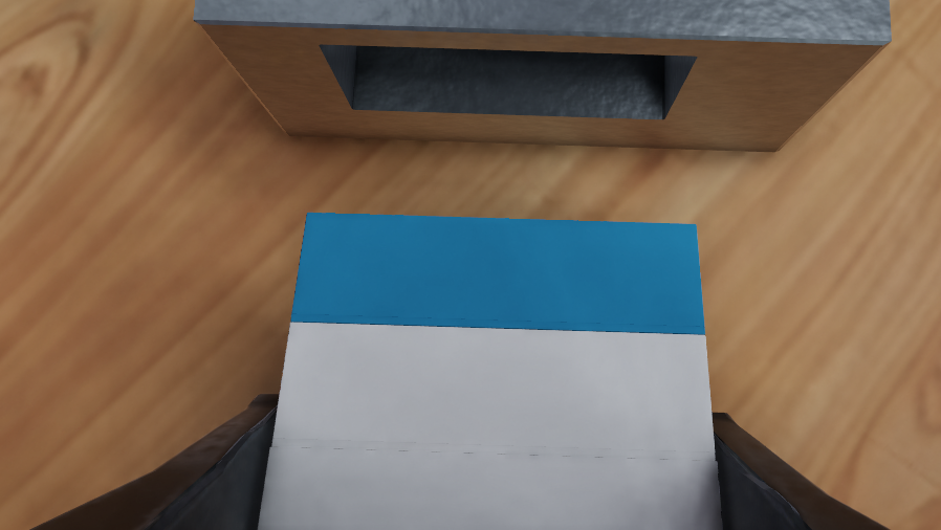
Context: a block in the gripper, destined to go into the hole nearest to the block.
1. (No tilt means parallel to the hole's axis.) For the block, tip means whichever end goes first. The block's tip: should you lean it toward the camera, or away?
toward
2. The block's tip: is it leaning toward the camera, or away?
away
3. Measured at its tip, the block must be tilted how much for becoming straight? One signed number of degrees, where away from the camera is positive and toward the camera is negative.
-16°
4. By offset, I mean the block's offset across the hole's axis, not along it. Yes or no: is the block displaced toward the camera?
Yes
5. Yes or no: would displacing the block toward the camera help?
No
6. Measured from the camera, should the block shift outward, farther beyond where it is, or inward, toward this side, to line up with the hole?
Outward
